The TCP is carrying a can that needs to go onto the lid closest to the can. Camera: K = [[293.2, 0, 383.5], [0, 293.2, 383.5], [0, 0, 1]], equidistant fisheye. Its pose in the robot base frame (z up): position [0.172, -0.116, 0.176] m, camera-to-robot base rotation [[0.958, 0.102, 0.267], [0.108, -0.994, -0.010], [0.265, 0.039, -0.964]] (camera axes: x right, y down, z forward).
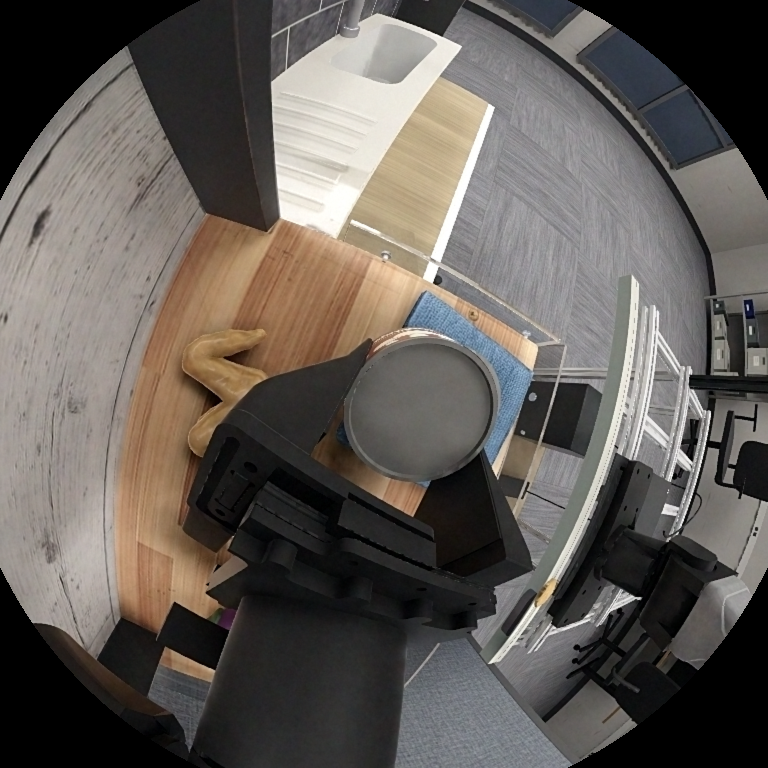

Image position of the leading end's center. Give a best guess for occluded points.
[412, 392]
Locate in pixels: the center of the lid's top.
[460, 400]
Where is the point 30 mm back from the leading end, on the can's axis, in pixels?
[424, 417]
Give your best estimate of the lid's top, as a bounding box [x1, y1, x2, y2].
[410, 346, 501, 451]
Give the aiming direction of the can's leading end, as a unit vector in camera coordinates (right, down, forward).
[-0.06, -0.31, 0.95]
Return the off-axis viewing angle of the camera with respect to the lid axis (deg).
31°
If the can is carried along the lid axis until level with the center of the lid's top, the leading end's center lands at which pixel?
[404, 390]
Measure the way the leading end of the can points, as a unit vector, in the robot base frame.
[0.16, 0.29, -0.94]
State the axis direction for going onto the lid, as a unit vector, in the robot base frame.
[0.00, 0.00, -1.00]
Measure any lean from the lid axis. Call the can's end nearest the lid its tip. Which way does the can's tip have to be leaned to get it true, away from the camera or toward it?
Toward
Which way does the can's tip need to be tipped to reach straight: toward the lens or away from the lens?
Toward the lens, by 9°.
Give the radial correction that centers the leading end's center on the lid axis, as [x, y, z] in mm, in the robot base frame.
[35.4, -2.1, 0.0]
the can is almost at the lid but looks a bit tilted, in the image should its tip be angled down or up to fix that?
its tip should be angled down.
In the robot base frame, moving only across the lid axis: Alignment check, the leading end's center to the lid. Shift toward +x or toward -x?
+x
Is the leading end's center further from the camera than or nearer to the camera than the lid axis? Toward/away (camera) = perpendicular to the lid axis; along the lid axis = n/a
nearer
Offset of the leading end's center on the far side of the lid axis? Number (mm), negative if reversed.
-35.5
